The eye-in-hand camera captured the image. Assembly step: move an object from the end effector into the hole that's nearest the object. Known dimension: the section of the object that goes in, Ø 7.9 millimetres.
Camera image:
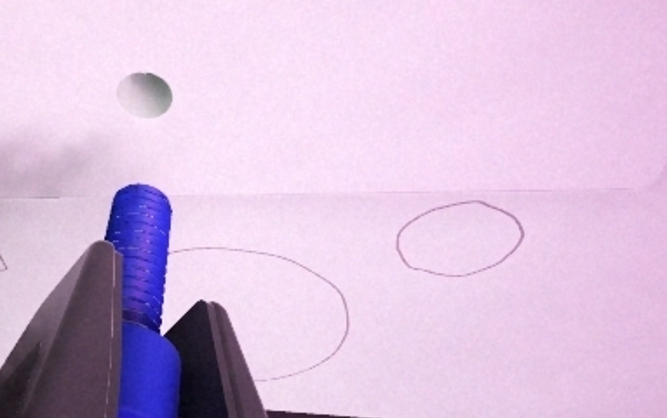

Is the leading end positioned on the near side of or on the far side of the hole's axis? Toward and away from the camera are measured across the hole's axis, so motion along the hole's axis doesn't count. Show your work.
Leading end at [142, 205], hole at [144, 96]
Gap along the axis ≈ 20.5 mm
Pushed straight in, it lands at [157, 113]
Its miss has a component of 14.2 px to the far side
Scale that way ≈ 5.06 px/mm
Offset = 14.2 / 5.06 = 2.8 mm
Answer: far side
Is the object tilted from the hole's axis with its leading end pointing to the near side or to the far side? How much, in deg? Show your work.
If it were straight, the object would be seen about 47° from end-on
It's seen about 48° from end-on
Its rear end leans 48 - 47 = 1° to the far side, so its leading end points to the near side
Answer: 1° to the near side
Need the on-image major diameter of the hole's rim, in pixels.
55
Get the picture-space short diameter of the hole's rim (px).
45
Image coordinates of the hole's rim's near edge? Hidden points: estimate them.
[148, 73]
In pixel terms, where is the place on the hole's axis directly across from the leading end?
[125, 186]
